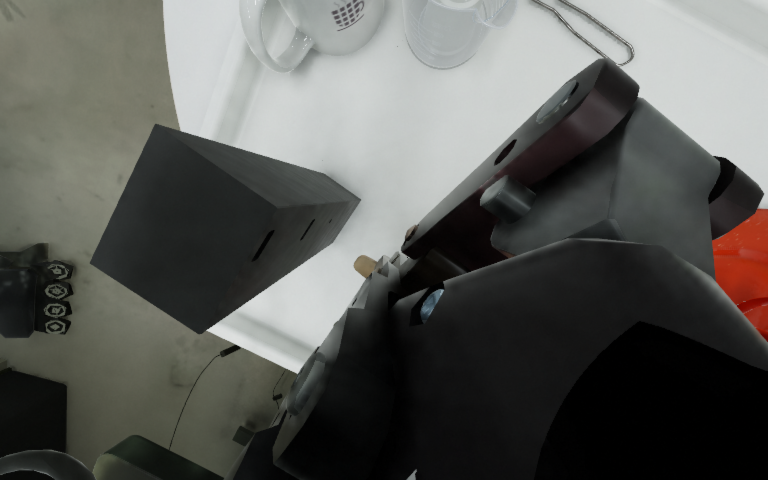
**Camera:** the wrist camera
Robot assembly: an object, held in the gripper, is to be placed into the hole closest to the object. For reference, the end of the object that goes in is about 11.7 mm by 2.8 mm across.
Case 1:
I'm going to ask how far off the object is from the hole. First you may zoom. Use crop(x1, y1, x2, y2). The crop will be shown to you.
crop(260, 170, 370, 280)
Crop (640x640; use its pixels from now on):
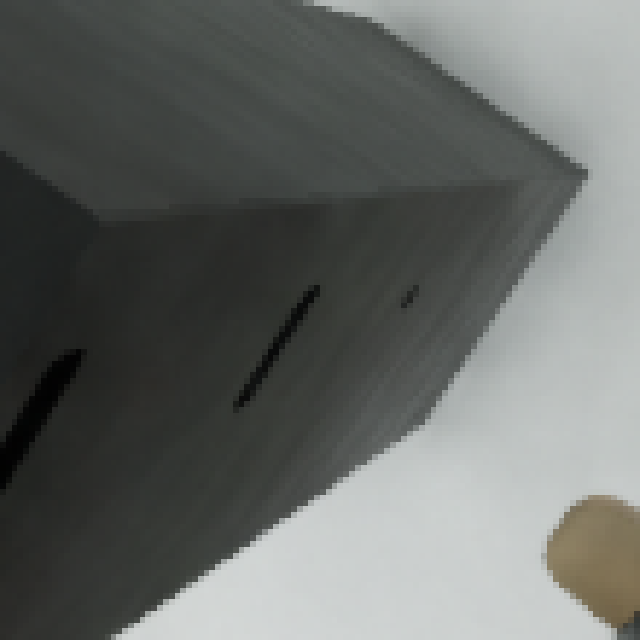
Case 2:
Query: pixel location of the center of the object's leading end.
[559, 521]
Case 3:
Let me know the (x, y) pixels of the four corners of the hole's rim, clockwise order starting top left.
[307, 287], [324, 283], [245, 406], [226, 414]
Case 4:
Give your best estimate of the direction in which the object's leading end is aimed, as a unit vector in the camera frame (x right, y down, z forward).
[-0.81, -0.58, -0.06]
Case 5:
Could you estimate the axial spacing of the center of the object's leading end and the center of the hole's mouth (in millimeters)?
28.5 mm
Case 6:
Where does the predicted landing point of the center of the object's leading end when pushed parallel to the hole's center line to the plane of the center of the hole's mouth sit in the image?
[283, 331]
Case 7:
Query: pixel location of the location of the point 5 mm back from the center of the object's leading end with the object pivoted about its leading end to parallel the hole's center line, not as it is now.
[607, 554]
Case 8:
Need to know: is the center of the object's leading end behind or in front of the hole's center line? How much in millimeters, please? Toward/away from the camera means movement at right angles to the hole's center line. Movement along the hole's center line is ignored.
Can't tell exactly from this view: probably between 9.0 mm in front and 1.0 mm behind. A closer look or another angle would help.
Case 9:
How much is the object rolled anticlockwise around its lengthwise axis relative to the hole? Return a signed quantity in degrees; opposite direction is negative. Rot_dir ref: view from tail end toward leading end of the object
13
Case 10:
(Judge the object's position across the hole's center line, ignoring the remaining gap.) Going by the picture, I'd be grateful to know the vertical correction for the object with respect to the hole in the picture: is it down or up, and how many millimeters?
Down, 1.5 mm
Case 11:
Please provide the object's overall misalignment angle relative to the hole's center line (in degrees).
1 degree
